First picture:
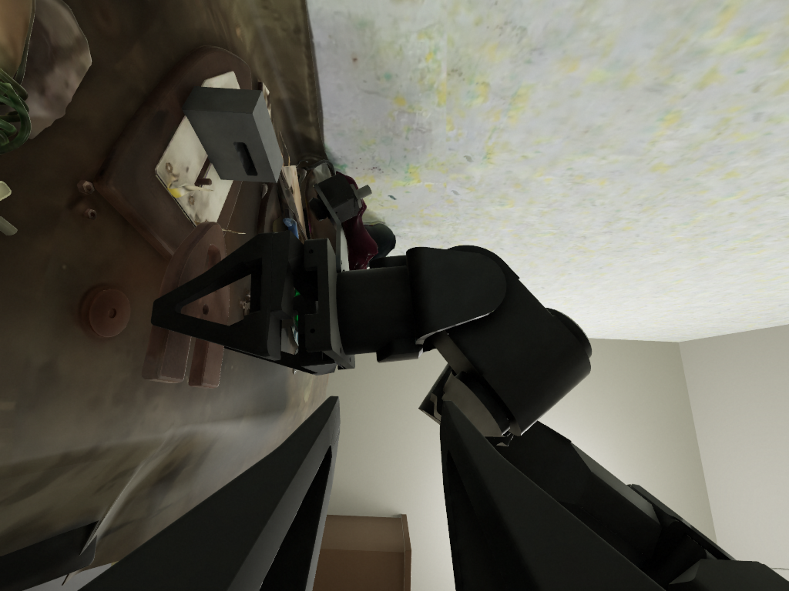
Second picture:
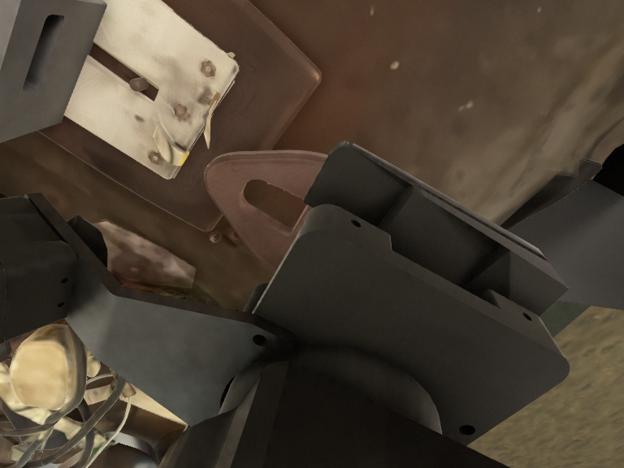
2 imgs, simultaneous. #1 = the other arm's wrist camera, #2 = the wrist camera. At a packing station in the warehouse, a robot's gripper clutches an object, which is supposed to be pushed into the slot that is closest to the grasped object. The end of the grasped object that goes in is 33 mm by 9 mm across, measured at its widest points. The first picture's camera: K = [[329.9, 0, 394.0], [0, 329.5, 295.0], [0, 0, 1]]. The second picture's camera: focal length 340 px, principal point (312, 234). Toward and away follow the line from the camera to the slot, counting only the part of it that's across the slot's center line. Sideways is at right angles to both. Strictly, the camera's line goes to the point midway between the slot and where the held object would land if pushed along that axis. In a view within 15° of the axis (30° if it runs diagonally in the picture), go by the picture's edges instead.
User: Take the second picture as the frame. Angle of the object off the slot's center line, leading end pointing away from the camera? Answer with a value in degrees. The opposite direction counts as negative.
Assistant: 8
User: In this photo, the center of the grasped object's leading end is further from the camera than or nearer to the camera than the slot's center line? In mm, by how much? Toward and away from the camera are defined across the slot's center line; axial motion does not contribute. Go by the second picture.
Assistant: 4.5 mm further
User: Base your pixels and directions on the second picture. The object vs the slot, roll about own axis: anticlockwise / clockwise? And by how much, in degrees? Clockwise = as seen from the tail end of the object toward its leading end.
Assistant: 0°
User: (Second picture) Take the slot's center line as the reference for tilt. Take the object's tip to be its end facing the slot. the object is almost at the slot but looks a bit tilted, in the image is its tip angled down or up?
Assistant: its tip is angled down.
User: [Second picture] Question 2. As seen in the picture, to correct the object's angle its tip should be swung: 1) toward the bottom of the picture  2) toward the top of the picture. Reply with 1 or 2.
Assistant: 2
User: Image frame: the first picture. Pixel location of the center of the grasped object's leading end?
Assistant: (213, 223)
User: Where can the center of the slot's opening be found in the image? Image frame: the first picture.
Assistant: (246, 159)
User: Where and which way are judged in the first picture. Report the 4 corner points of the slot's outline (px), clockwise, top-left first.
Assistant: (232, 141), (245, 142), (258, 176), (247, 175)
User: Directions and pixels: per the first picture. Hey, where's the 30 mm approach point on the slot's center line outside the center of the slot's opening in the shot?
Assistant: (236, 183)
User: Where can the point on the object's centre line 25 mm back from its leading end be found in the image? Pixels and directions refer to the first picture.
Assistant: (208, 253)
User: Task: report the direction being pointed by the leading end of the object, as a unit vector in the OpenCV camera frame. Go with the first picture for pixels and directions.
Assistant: [-0.03, -0.94, 0.34]
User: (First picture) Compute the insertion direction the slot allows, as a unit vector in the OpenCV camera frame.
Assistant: [0.04, -0.87, 0.49]
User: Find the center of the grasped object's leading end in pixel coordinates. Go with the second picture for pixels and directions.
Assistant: (207, 167)
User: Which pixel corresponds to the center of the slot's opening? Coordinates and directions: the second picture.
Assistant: (42, 54)
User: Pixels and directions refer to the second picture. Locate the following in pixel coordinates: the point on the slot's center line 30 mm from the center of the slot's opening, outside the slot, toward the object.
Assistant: (114, 103)
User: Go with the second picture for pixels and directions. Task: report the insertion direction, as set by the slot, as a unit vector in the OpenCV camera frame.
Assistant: [-0.78, -0.54, -0.31]
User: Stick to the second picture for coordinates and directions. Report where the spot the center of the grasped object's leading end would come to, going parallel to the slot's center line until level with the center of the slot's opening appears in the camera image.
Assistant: (47, 59)
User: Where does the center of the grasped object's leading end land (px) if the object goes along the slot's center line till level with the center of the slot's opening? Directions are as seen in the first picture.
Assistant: (240, 157)
